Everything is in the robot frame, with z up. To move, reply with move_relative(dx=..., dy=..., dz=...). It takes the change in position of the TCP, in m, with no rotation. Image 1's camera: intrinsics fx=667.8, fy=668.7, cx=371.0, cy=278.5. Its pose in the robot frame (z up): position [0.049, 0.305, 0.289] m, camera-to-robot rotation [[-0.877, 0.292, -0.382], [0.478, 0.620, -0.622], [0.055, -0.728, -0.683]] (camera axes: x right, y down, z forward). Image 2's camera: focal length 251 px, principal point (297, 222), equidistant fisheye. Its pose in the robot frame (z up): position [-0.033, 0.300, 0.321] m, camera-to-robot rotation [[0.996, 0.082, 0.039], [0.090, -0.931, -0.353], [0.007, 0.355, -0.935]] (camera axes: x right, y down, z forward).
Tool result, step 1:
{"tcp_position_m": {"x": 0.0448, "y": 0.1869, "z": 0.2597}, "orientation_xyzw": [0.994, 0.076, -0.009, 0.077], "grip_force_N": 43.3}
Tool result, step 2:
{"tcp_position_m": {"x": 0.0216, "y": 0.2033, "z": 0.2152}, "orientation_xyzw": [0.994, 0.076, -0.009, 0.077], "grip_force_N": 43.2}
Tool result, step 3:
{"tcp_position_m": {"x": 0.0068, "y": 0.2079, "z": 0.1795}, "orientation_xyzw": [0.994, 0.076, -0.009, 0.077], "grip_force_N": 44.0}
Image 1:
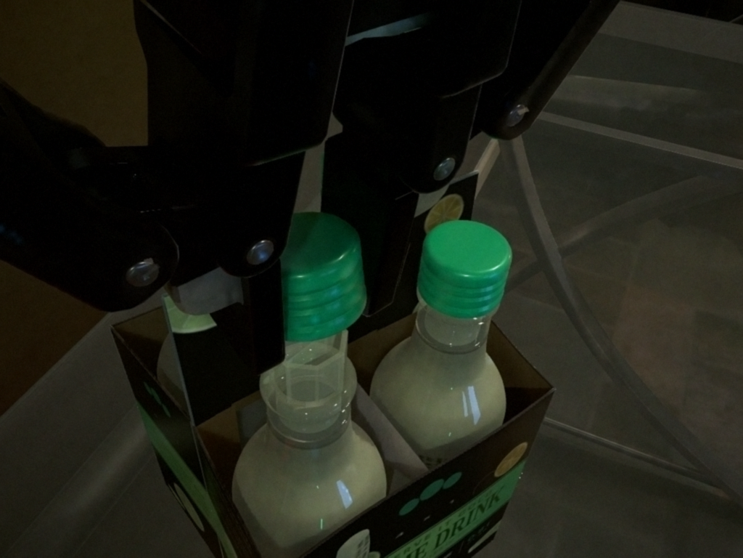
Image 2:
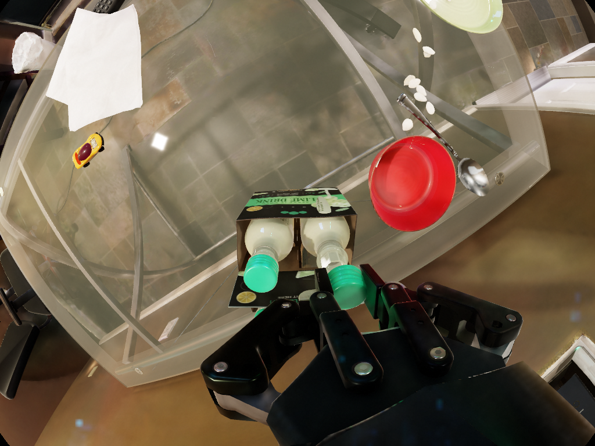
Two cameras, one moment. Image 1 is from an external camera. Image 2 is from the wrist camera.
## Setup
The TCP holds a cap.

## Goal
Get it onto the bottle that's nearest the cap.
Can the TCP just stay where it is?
move_relative(dx=0.0000, dy=0.0000, dz=0.0000)
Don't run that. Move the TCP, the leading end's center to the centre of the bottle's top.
move_relative(dx=-0.0022, dy=-0.0058, dz=-0.0177)
